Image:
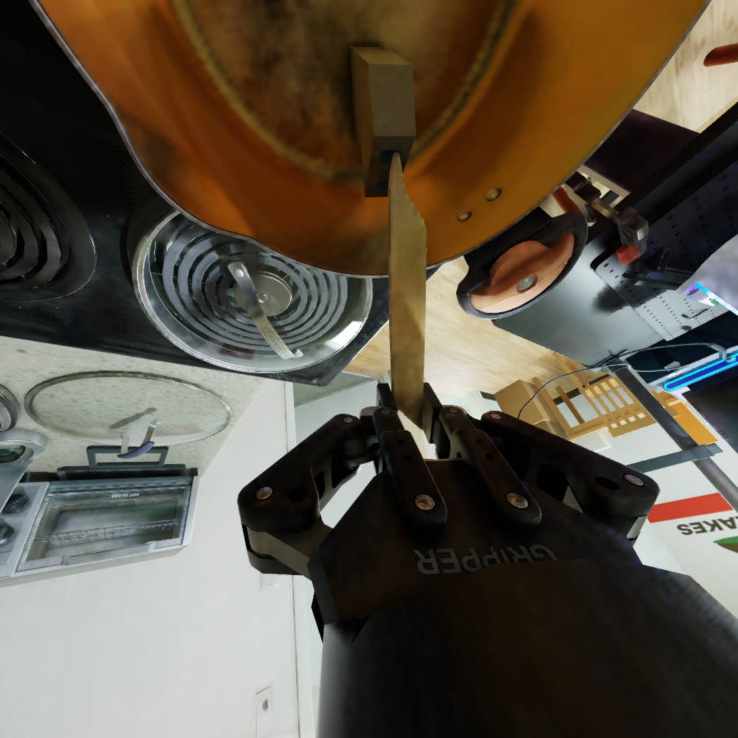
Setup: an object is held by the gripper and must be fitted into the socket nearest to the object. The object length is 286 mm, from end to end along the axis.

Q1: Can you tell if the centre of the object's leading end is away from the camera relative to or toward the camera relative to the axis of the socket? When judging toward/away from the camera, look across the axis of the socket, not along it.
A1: Toward
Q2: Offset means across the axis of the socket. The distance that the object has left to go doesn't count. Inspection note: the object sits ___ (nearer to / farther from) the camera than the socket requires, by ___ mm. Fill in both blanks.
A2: Nearer to, 3.5 mm
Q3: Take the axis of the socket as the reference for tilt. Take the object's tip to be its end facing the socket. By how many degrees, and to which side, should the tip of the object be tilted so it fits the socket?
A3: 3.2° to the left
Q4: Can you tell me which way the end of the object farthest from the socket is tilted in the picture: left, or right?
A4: Left
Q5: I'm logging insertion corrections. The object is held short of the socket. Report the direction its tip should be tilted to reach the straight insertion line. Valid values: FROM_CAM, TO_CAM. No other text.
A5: TO_CAM
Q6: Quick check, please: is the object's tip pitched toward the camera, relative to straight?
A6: No
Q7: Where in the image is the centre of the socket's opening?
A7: [389, 157]
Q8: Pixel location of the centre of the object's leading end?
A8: [395, 154]
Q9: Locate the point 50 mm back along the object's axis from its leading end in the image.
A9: [396, 240]
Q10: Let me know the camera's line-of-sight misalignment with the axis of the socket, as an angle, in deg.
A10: 56.7°
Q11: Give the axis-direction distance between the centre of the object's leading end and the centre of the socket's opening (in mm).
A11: 1.4 mm
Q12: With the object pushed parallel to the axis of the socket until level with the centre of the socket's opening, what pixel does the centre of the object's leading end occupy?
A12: [395, 152]
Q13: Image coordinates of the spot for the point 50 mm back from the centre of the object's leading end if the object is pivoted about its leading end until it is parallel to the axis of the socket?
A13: [401, 242]
